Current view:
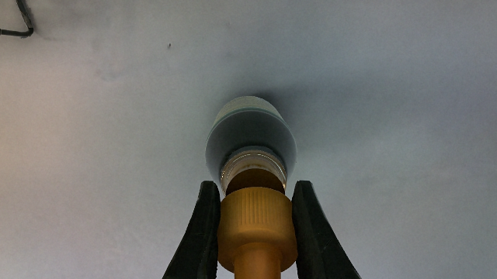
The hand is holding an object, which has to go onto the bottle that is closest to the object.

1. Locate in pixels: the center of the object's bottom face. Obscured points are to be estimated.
(255, 213)
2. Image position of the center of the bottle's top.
(255, 197)
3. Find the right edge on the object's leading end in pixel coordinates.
(294, 211)
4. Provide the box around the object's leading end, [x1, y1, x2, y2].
[217, 186, 294, 236]
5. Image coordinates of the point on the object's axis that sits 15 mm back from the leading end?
(256, 245)
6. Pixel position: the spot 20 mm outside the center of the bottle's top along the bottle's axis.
(257, 217)
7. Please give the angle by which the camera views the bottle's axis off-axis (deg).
22
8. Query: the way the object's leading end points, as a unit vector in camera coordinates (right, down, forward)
[-0.01, -0.62, 0.78]
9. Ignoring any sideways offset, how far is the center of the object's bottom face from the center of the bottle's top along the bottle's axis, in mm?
9.2 mm
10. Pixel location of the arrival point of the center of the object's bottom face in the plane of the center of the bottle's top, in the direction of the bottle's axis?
(255, 204)
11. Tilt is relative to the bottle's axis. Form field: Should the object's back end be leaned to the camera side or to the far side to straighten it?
The back end should be leaned 25° to the camera side.
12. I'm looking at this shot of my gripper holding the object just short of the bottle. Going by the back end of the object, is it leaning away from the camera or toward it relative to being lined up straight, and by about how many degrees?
Away from the camera, 25°
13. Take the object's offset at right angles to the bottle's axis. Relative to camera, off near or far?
Far
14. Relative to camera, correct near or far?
Near
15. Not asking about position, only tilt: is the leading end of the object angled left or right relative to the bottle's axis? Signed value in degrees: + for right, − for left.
3
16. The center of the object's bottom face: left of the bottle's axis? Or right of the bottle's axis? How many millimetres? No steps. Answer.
0.5 mm left
